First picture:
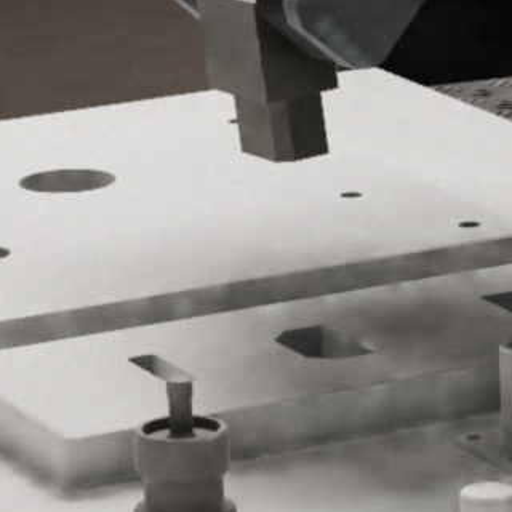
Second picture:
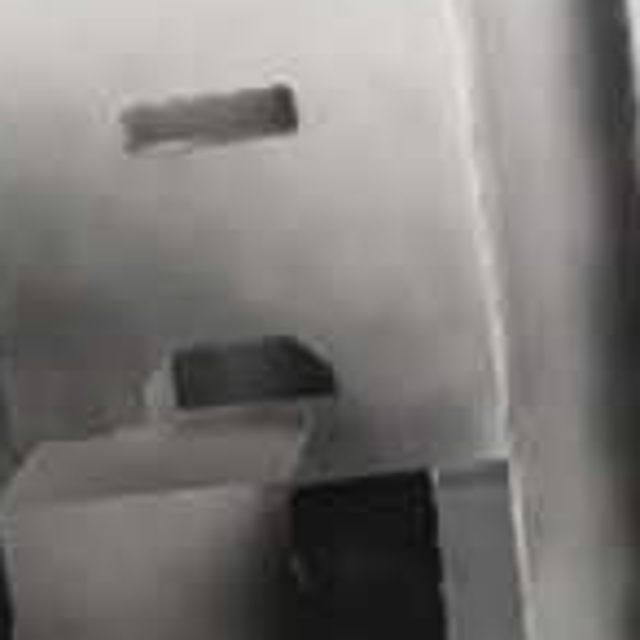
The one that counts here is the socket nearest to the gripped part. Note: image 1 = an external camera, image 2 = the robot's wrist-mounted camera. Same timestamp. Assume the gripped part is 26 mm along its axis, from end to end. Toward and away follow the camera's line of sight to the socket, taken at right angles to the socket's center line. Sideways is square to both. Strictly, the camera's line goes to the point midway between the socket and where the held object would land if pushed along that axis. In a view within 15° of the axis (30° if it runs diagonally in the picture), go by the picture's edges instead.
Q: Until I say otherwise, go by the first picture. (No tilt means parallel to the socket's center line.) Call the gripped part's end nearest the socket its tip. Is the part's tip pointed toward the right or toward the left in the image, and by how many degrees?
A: Toward the right, 6°
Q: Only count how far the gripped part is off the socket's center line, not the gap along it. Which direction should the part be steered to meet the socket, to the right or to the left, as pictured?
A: It should be steered to the right.
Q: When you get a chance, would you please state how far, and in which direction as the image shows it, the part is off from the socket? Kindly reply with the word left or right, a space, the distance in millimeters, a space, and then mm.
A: left 4.7 mm
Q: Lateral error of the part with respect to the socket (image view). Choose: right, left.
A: Left
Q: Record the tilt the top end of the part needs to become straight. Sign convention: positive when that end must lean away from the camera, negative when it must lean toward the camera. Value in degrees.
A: -2°
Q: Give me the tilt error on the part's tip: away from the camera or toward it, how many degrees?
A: Toward the camera, 2°
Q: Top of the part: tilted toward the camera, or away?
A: Away
